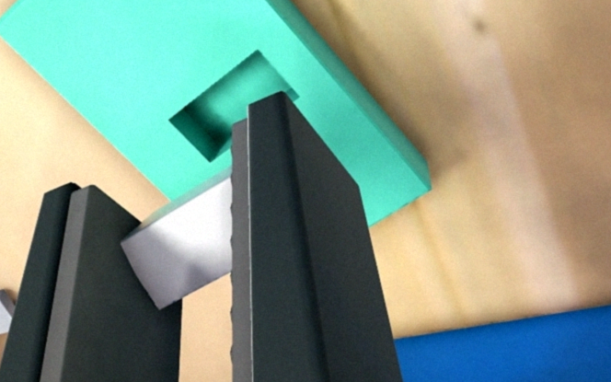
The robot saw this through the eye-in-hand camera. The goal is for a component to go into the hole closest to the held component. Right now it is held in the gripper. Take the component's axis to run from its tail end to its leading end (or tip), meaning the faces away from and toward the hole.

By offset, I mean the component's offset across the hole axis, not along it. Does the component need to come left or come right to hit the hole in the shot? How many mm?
Left, 3.6 mm
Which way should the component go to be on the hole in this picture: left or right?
left
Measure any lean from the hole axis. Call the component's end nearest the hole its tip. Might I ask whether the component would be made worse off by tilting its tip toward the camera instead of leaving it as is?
No
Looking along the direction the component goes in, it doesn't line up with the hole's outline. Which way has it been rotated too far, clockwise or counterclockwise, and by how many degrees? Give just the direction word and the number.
clockwise 4
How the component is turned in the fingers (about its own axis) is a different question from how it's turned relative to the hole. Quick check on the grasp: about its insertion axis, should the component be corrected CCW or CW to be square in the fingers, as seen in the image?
CW
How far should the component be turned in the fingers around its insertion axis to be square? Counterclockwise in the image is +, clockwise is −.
-9°
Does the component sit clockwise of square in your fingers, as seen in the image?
No
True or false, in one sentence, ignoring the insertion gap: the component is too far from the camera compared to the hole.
False, it is not too far from the camera.
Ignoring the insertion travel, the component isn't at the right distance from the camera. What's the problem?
It's too close to the camera.
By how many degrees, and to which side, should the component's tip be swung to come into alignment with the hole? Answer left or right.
13 degrees, left
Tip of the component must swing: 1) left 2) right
1
